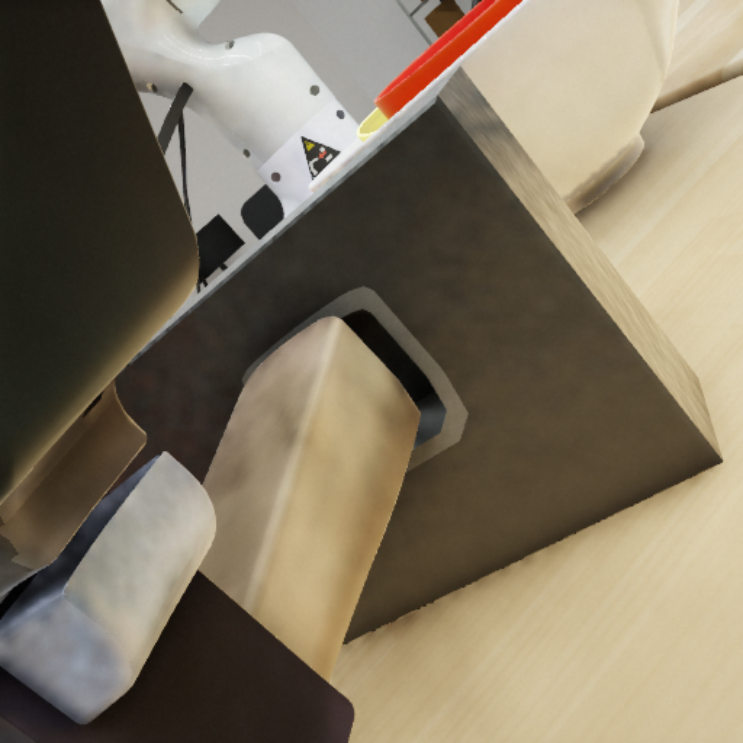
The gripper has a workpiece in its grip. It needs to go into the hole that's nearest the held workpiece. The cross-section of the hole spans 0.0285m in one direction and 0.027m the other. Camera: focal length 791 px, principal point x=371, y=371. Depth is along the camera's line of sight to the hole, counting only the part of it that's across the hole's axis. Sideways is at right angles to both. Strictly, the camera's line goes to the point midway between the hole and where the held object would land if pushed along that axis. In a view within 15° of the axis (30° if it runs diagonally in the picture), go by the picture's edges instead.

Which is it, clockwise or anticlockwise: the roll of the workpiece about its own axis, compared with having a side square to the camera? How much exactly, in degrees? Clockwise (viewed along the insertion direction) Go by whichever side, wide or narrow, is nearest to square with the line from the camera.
24 degrees clockwise
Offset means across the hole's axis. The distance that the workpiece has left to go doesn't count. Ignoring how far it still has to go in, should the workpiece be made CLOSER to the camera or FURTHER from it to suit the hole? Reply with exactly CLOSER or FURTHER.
FURTHER
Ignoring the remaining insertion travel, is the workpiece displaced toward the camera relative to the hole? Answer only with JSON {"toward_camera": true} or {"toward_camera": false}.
{"toward_camera": true}
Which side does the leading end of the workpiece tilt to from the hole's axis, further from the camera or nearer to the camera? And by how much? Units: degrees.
4 degrees nearer
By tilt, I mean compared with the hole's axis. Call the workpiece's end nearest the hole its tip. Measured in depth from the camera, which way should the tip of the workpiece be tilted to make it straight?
Away from the camera
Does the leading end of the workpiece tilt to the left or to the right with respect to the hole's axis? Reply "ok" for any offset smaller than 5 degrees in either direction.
ok
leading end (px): x=343, y=387
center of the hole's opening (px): x=358, y=398
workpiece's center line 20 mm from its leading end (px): x=308, y=454
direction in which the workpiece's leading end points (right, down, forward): [0.25, -0.52, 0.82]
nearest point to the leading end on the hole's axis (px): x=356, y=402
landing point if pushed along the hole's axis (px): x=345, y=383
